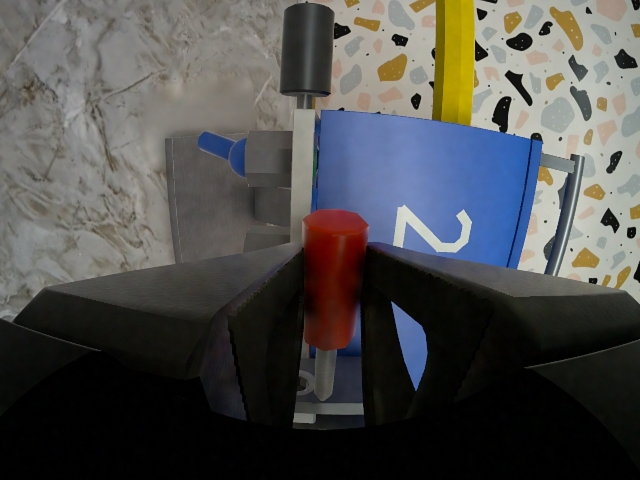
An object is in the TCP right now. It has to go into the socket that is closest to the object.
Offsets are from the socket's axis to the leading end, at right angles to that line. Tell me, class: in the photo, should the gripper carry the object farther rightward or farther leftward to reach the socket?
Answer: It should carry it farther leftward.
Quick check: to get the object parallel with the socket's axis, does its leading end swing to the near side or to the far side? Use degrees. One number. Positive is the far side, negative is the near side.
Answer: -6
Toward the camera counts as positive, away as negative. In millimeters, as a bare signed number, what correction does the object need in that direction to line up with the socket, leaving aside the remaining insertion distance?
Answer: -15
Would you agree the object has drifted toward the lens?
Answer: Yes
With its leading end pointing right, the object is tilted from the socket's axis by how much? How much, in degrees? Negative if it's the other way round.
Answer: 0
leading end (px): (322,398)
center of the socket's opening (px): (298,382)
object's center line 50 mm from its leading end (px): (330,301)
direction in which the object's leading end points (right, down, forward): [-0.04, 0.90, 0.44]
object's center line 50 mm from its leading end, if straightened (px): (330,291)
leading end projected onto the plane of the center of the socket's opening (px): (321,408)
